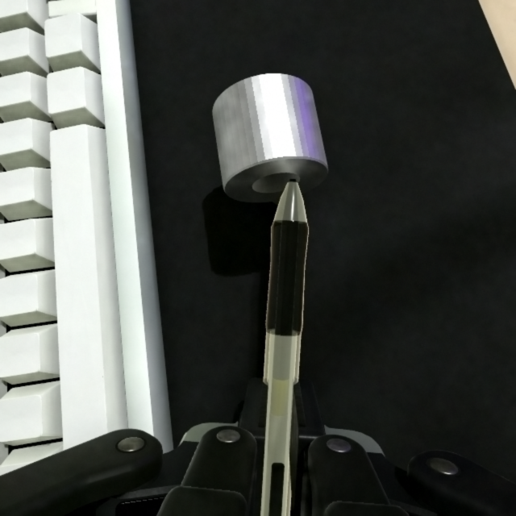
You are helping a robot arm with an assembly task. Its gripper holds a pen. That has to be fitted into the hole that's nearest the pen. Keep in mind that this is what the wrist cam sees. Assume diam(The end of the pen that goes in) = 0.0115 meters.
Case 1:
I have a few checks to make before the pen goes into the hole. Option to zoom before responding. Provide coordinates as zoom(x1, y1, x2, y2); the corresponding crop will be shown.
zoom(180, 130, 350, 300)
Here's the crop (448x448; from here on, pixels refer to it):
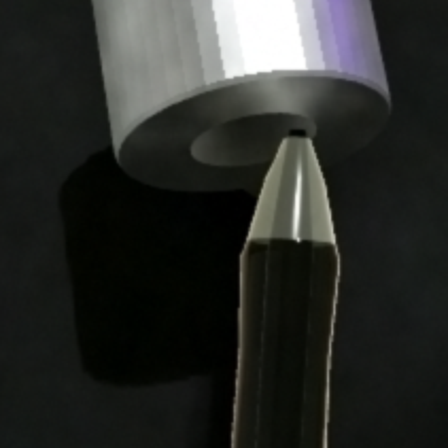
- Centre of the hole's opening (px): [253, 141]
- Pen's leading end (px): [297, 126]
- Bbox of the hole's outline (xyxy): [190, 112, 316, 166]
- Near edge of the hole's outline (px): [247, 115]
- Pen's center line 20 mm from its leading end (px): [287, 298]
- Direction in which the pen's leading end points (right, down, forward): [0.06, -1.00, -0.02]
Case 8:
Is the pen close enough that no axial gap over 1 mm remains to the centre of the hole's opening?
Yes
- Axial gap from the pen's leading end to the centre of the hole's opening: 0.3 mm
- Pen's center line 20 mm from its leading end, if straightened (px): [328, 291]
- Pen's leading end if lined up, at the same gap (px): [253, 143]
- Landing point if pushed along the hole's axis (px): [297, 124]
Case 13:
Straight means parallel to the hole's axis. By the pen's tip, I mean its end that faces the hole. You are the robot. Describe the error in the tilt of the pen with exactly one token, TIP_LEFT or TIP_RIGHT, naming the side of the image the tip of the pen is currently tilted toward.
TIP_RIGHT
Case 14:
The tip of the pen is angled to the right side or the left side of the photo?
It is angled to the right side.
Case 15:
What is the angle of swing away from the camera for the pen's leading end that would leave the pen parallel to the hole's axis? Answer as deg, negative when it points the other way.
10.8
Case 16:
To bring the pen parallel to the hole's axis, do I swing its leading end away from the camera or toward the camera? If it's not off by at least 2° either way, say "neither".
Away
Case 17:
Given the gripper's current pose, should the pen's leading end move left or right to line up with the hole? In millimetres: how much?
5.4 mm left
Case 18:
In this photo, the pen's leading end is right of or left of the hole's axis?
Right
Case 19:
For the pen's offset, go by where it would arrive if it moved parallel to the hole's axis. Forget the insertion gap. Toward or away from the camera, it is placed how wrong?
Too much toward the camera
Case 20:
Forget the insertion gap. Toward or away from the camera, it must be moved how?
Away from the camera
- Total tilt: 17.4°
